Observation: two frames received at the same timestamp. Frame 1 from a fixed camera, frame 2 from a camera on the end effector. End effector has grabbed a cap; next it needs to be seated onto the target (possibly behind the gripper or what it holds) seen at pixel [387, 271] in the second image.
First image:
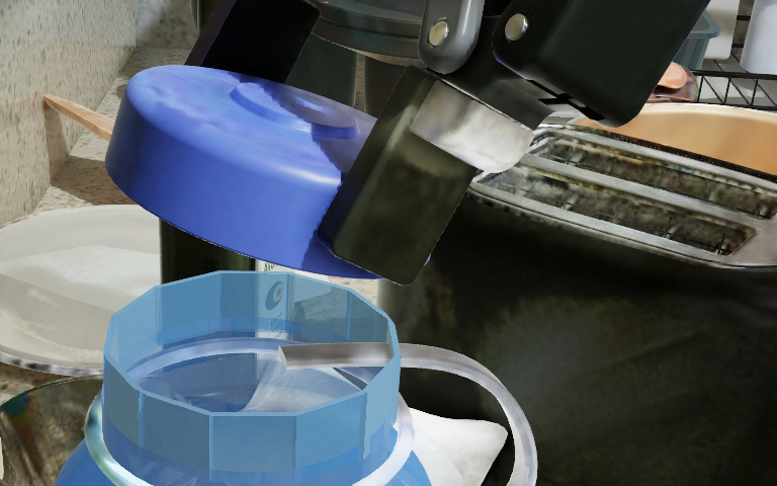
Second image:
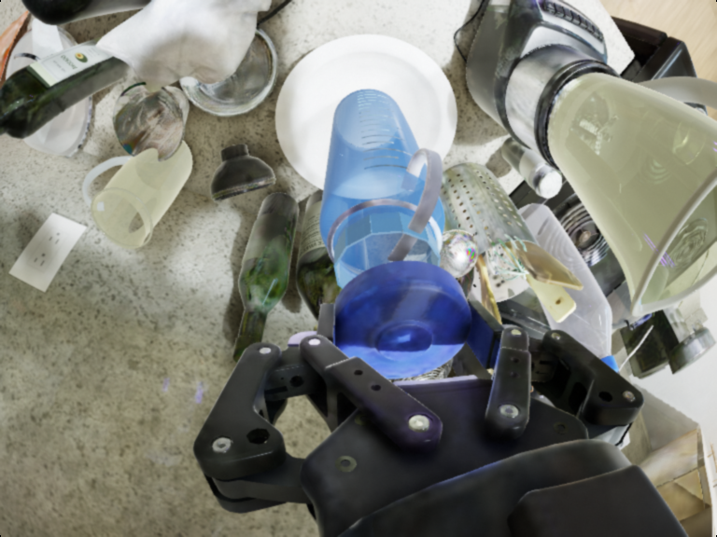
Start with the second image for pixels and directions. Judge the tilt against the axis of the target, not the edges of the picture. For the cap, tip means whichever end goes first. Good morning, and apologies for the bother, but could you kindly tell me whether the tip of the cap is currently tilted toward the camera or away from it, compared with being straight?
Away
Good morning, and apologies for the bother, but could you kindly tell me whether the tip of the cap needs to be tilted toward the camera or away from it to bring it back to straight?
Toward
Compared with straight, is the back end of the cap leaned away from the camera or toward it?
Toward the camera
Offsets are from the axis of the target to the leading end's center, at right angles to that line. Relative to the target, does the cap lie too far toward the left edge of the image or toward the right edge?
It lies too far toward the right edge.
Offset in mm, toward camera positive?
1.0 mm
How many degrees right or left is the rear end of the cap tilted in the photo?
3° right.
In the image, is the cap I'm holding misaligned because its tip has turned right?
No
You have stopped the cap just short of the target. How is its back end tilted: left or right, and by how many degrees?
Right, 3°
